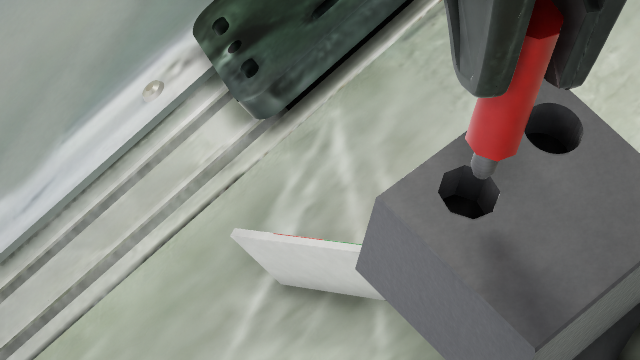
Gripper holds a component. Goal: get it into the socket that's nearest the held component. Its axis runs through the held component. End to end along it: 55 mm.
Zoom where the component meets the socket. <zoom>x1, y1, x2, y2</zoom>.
<zoom>380, 70, 600, 290</zoom>
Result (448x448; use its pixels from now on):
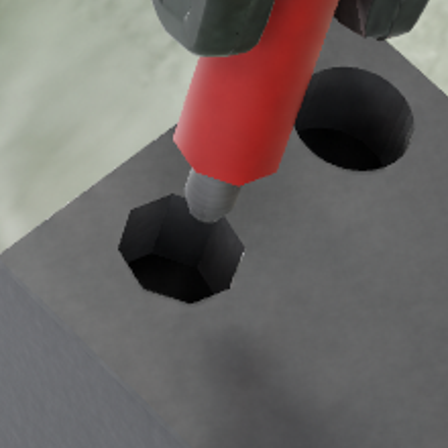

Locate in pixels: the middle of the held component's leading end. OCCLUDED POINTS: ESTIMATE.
[205, 210]

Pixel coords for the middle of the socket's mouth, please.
[181, 248]

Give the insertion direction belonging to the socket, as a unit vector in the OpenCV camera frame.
[-0.13, 0.53, 0.84]

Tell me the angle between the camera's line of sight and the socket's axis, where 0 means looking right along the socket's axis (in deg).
34.3°

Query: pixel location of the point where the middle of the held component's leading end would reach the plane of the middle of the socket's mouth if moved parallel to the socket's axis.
[187, 259]

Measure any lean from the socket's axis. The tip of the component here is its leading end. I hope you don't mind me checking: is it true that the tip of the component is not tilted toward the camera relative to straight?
No

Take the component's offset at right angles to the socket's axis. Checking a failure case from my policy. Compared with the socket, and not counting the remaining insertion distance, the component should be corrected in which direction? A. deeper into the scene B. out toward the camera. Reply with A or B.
A

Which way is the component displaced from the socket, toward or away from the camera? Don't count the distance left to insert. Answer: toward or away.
toward
